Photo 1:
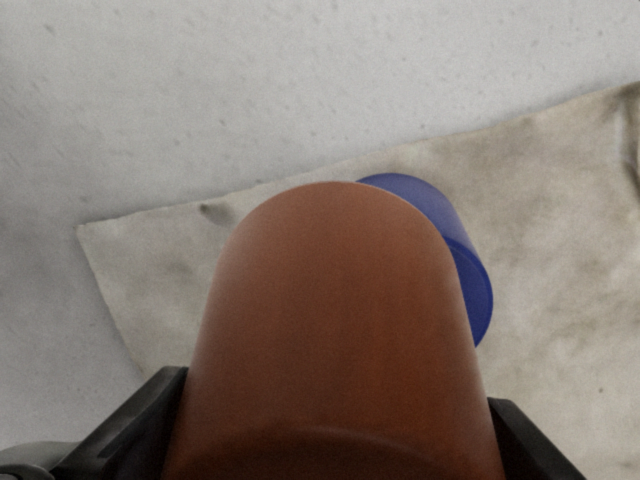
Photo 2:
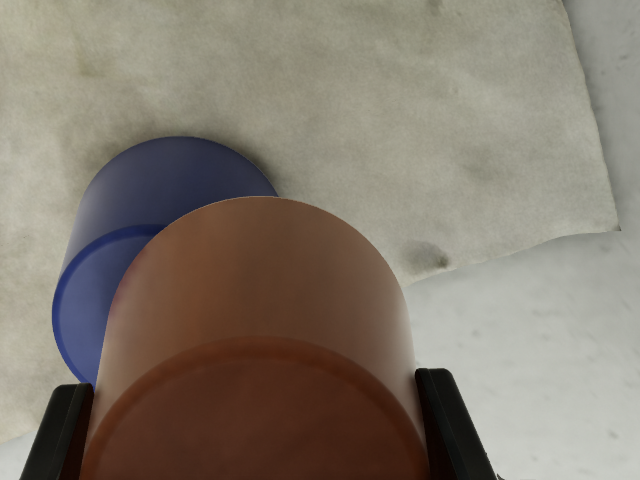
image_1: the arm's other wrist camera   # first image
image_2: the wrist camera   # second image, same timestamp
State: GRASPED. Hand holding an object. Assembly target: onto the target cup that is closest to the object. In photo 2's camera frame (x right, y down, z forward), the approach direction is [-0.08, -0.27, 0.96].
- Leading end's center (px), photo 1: (334, 298)
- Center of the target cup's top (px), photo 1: (415, 310)
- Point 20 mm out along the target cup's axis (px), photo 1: (427, 338)
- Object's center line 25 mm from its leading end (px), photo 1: (333, 342)
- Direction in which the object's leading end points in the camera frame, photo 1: [0.04, -0.35, 0.94]
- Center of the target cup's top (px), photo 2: (154, 324)
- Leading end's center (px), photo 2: (260, 344)
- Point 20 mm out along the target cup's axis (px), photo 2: (142, 356)
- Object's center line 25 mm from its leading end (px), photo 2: (260, 378)
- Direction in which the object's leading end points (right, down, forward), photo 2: [-0.07, -0.17, 0.98]
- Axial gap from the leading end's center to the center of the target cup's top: 6.2 mm
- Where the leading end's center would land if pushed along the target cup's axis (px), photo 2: (260, 335)
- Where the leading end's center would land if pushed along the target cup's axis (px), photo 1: (334, 291)
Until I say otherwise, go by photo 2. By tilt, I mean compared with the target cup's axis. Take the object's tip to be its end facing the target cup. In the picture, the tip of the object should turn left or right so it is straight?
left
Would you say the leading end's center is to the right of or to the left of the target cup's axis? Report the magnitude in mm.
28.2 mm right
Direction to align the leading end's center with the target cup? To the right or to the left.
Left
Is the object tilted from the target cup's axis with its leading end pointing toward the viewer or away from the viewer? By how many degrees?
6.0° away
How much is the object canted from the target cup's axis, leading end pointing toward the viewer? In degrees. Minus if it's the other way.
-6.0
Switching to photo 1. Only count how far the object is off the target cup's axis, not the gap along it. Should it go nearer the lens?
No
